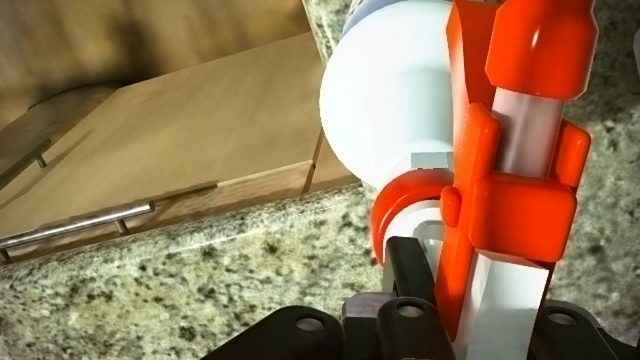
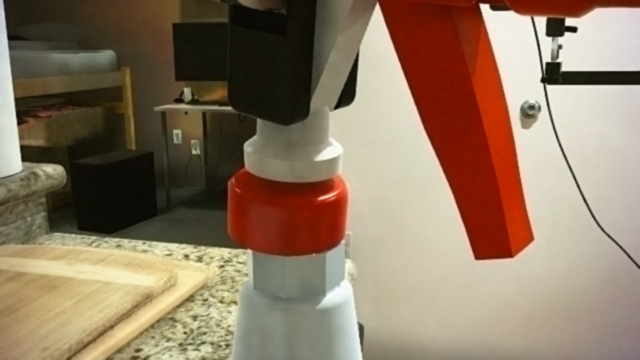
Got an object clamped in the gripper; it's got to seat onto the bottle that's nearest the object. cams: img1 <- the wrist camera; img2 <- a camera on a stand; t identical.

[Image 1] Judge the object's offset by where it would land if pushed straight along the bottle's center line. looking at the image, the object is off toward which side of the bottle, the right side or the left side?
the left side

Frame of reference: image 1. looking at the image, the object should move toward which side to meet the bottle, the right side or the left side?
the right side

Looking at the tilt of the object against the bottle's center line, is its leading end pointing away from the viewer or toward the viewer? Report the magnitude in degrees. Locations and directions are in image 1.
6.5° away

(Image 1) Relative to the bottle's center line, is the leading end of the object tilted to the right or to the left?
left

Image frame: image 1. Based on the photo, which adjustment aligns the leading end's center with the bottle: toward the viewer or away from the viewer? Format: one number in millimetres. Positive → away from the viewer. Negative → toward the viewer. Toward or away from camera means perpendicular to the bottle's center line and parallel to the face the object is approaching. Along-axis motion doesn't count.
-3

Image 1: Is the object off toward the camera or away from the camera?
away from the camera

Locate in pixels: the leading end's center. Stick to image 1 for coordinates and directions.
[425, 220]

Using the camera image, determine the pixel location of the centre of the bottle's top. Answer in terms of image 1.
[428, 206]

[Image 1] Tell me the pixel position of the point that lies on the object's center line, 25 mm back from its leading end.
[437, 257]

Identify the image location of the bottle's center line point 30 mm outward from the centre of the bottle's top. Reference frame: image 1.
[432, 261]

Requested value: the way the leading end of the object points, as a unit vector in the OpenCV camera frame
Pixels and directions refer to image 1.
[0.02, -0.33, 0.94]

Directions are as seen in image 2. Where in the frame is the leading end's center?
[287, 228]

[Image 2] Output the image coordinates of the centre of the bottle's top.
[295, 239]

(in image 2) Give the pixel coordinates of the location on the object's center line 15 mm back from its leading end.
[288, 178]

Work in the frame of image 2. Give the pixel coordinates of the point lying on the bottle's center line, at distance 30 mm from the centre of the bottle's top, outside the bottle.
[294, 132]

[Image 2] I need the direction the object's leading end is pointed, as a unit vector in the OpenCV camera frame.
[-0.05, 0.93, 0.36]

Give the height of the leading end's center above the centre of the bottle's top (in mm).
3

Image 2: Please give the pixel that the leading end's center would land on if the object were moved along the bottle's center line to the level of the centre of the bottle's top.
[287, 236]

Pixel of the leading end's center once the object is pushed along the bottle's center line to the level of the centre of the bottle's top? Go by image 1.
[425, 216]
